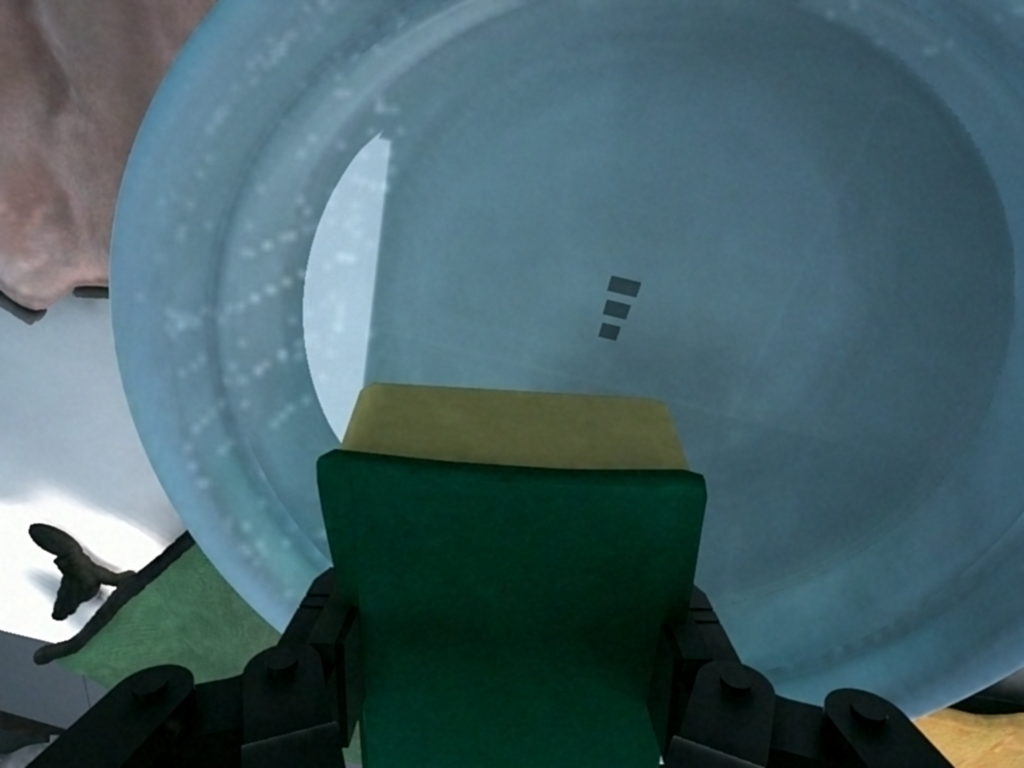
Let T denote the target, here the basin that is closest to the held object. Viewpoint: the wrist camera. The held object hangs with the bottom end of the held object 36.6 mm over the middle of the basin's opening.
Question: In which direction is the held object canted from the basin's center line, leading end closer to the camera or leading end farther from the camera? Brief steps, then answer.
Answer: Leading end at (511, 562)
30 mm back along its center line: (505, 668)
If it were straight, that would be at (492, 675)
The difference has a component of 7.5 px closer to the camera
At about 3.05 px/mm, that's 7.5 / 3.05 = 2.5 mm
Its rear end leans asin(2.5 / 30) = 5° that way, so its leading end points farther from the camera
So: farther
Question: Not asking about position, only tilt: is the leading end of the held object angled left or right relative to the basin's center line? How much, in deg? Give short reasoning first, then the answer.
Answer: Leading end at (511, 562)
30 mm back along its center line: (505, 668)
If it were straight, that would be at (492, 675)
The difference has a component of 13.3 px right
At about 5.0 px/mm, that's 13.3 / 5.0 = 2.7 mm
Its rear end leans asin(2.7 / 30) = 5° that way, so its leading end points left
So: left, 5 degrees
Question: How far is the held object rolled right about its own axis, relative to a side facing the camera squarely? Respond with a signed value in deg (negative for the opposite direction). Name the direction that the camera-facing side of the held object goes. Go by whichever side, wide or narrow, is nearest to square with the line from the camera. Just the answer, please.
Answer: -1
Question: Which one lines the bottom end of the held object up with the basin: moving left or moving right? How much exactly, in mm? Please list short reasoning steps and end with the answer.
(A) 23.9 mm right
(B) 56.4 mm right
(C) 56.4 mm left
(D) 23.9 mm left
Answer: Leading end at (511, 562), basin at (617, 429)
Gap along the axis ≈ 36.6 mm
Pushed straight in, it lands at (527, 465)
Its miss has a component of 86.2 px left
Scale that way ≈ 3.61 px/mm
Offset = 86.2 / 3.61 = 23.9 mm
So: A
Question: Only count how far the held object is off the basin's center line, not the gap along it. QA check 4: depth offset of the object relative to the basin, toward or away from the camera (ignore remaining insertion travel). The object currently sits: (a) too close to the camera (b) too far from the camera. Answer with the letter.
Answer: b
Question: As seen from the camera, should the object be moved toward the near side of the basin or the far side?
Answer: near
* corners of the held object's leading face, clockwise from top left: (357, 379), (675, 390), (628, 700), (389, 690)
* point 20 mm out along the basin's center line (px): (618, 477)
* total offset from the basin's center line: 28.4 mm
